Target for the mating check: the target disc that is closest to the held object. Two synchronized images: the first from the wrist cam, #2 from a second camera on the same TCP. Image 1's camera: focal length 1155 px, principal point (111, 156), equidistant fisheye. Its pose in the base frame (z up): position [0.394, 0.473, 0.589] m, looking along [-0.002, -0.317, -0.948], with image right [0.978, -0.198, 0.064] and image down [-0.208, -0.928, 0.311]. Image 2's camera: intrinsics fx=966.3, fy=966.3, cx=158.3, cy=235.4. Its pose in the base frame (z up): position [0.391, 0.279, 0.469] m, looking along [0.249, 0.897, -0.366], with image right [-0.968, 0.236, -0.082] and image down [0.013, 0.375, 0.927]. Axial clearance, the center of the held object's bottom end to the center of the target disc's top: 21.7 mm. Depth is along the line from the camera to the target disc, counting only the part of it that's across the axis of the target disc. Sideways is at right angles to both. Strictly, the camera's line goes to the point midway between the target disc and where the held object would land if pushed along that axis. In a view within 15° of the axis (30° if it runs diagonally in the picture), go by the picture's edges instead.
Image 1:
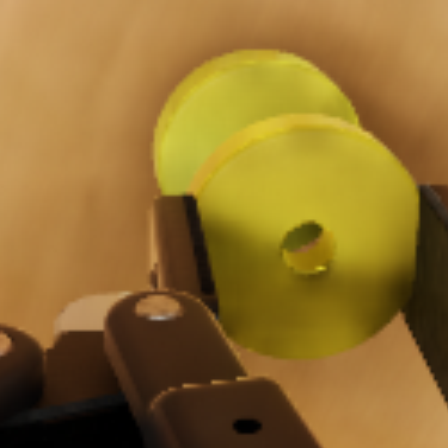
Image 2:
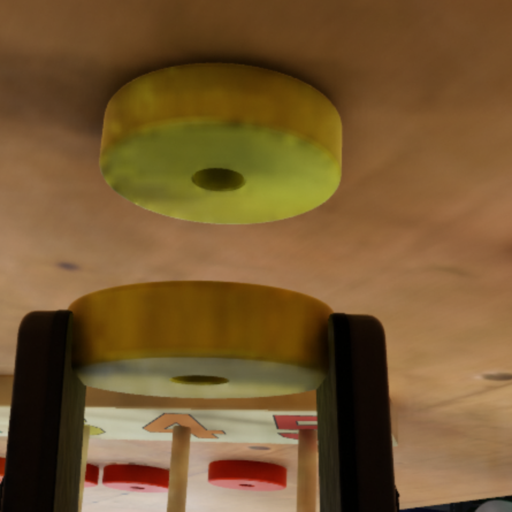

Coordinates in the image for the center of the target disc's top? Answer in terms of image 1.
(263, 163)
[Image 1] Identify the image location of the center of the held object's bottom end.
(297, 229)
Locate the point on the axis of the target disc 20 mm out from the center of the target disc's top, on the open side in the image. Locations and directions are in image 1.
(288, 204)
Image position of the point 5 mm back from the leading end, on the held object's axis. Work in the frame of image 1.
(303, 239)
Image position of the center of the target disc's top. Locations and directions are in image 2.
(218, 180)
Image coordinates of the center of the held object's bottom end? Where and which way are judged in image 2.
(200, 312)
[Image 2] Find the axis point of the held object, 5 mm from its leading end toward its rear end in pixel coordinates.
(199, 348)
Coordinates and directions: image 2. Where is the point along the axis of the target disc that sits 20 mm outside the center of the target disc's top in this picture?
(210, 309)
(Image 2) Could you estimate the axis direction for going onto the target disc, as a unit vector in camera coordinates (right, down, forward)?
[0.08, -0.93, 0.37]
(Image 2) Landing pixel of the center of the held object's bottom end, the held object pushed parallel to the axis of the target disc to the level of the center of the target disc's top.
(210, 169)
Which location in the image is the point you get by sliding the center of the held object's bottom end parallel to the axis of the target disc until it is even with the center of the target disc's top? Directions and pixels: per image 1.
(270, 182)
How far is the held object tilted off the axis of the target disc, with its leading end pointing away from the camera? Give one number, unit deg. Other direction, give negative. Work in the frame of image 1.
5
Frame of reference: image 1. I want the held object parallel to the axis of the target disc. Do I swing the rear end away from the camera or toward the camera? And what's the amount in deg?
away, 5°
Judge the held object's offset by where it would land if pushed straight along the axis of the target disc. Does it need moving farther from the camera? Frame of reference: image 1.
No.
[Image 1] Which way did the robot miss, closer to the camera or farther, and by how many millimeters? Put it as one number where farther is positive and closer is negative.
+4 mm
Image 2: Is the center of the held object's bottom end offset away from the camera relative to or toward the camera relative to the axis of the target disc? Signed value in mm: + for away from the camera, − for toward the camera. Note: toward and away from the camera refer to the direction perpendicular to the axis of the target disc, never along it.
-3
